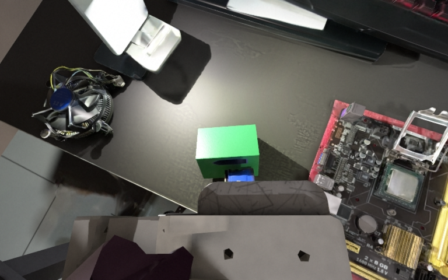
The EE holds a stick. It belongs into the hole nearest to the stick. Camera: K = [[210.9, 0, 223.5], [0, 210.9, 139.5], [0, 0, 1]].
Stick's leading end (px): [238, 169]
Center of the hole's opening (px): [229, 162]
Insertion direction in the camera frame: [-0.01, -0.80, 0.60]
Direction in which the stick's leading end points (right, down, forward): [0.01, -0.63, 0.78]
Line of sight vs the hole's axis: 59°
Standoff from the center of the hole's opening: 3.1 mm
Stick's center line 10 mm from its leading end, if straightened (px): [239, 177]
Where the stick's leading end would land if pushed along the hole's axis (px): [238, 167]

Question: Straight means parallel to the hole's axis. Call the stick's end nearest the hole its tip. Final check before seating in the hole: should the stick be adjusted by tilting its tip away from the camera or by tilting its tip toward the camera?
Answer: It should be adjusted by tilting its tip 14° toward the camera.

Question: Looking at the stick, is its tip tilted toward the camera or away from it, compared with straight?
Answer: away

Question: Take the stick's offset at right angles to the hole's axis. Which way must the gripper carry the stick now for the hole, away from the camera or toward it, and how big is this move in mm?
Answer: Toward the camera, 12.6 mm.

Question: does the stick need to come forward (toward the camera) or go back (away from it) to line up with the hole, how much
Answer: forward, 12.6 mm
